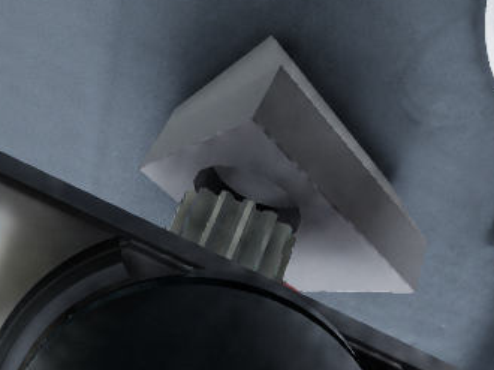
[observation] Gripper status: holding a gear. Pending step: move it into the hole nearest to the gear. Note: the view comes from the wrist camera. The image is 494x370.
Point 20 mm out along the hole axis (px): (224, 249)
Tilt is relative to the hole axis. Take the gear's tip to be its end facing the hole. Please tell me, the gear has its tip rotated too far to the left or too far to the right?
Too far to the left.
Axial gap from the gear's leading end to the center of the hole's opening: 10 mm
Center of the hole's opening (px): (245, 204)
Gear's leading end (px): (238, 219)
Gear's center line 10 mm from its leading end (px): (227, 244)
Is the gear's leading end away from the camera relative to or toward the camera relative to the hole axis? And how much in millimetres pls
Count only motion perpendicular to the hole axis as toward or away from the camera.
Toward, 5 mm
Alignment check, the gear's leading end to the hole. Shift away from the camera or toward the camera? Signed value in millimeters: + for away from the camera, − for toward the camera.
5
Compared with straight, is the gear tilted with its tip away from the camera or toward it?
It's tilted with its tip toward the camera.
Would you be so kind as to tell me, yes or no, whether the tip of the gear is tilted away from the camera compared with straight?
No
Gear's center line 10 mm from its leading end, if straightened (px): (226, 243)
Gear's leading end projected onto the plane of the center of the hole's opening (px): (248, 198)
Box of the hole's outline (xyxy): [193, 165, 301, 238]
